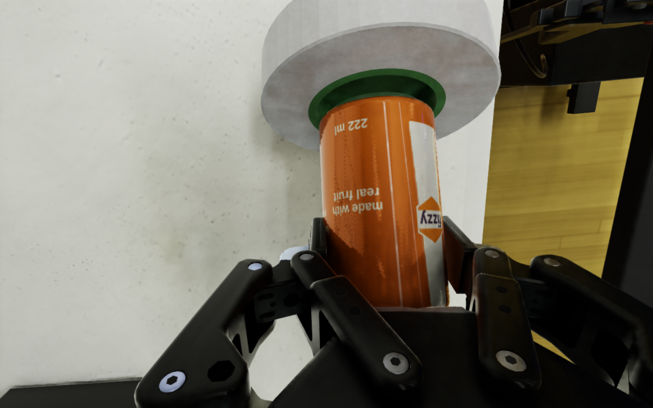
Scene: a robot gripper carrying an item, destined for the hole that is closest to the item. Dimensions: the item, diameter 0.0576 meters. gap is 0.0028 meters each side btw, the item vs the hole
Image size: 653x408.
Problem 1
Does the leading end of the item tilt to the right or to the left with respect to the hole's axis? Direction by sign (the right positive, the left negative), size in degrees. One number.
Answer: 1

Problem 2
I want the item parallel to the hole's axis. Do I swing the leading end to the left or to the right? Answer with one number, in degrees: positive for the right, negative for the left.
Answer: -1

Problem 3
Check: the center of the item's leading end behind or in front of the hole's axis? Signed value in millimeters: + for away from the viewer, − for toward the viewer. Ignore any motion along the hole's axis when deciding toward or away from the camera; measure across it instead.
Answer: -6.4

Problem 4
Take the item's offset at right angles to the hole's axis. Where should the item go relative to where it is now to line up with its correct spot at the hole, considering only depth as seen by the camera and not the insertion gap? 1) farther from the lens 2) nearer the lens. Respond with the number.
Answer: 1

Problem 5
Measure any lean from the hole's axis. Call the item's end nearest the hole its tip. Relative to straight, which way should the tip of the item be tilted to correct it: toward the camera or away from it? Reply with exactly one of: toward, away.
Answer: away

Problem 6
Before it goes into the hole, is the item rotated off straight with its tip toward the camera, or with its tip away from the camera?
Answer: It's rotated with its tip toward the camera.

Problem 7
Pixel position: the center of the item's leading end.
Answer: [374, 112]

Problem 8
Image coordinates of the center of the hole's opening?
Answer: [375, 112]

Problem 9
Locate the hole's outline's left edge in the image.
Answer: [317, 119]

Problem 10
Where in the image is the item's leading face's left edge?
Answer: [328, 117]

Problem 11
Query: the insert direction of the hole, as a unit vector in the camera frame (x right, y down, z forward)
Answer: [-0.03, -0.97, 0.24]

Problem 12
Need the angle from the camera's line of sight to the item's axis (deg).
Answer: 68°

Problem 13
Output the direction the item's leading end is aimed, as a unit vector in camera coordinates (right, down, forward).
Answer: [-0.04, -0.99, 0.11]

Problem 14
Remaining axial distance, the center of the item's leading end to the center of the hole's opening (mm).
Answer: 3.5 mm

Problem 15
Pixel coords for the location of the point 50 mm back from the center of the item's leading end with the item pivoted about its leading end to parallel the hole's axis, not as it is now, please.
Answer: [381, 206]

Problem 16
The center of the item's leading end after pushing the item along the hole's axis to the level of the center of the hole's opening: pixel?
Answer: [373, 106]
